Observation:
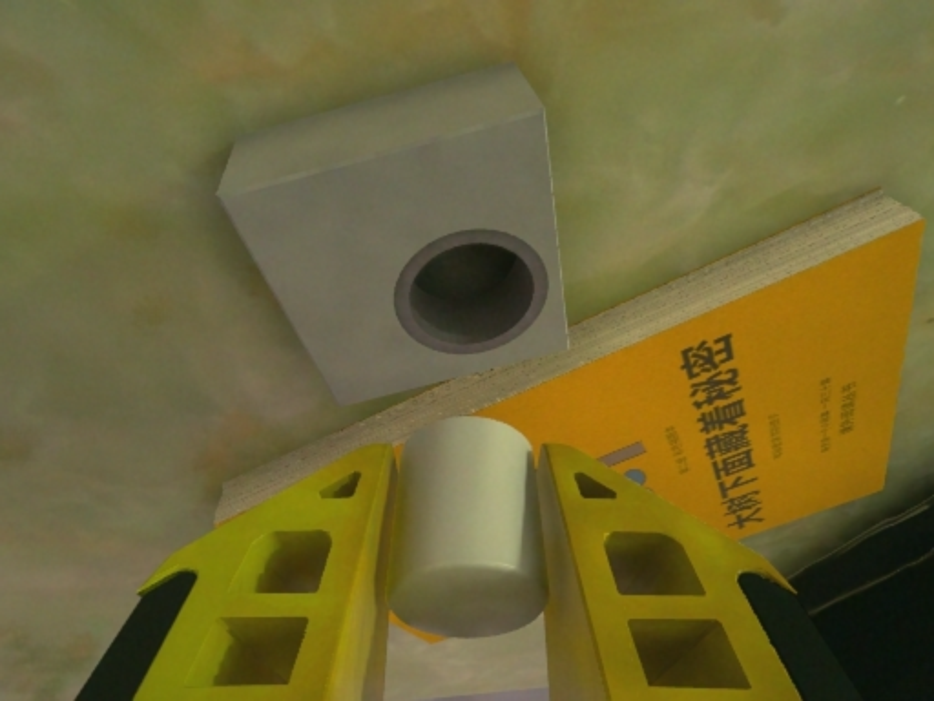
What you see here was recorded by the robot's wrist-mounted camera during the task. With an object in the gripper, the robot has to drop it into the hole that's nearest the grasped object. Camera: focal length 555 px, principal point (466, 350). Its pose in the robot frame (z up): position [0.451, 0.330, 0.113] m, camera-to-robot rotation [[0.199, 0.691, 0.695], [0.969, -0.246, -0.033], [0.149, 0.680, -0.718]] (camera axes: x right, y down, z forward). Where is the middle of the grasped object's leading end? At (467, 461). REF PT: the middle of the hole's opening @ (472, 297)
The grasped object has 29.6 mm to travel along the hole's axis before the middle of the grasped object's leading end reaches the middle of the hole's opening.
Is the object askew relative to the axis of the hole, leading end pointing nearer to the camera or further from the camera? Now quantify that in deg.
4 degrees further
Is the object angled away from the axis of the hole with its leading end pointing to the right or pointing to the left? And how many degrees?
8 degrees right
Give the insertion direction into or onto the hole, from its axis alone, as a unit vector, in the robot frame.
[0.00, 0.00, -1.00]
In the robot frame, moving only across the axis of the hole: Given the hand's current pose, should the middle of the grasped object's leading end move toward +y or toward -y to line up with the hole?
+y
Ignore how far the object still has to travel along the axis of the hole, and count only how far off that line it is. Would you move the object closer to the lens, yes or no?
Yes
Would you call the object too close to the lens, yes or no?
No
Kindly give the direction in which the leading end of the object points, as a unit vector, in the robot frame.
[0.07, 0.14, -0.99]
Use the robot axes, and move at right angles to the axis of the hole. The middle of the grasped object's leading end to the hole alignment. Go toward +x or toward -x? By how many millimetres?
12.2 mm -x
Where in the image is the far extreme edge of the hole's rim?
(480, 342)
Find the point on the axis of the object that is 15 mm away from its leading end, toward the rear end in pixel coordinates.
(467, 537)
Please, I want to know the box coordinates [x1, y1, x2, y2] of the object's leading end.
[400, 416, 533, 499]
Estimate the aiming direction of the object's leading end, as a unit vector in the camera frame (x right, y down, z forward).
[0.00, -0.66, 0.75]
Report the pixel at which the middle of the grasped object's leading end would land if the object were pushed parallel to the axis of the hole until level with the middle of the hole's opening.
(446, 349)
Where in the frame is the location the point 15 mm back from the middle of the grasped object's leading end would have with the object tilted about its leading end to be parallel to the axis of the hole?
(481, 538)
